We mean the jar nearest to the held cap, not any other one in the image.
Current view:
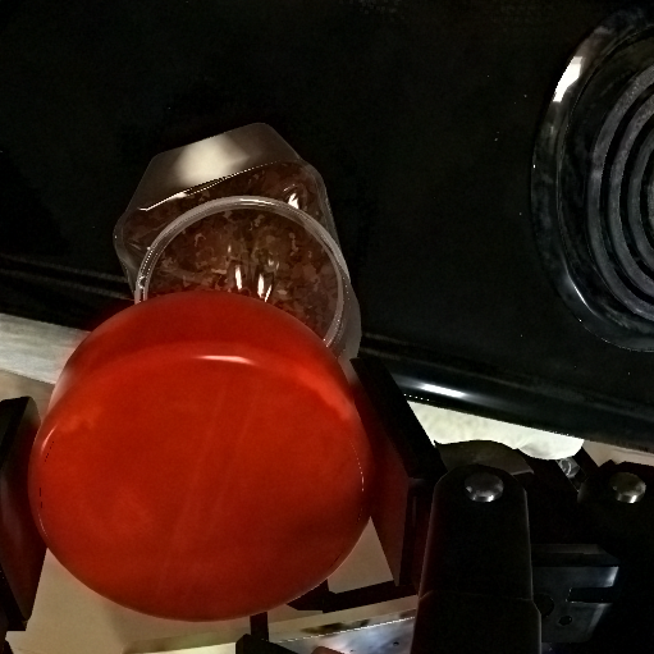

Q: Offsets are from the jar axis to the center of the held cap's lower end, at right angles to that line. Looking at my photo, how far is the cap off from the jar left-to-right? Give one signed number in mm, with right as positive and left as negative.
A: -10.9 mm
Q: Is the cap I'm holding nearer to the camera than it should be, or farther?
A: It's farther than it should be.
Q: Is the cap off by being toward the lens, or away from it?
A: Away from the lens, 5.1 mm.
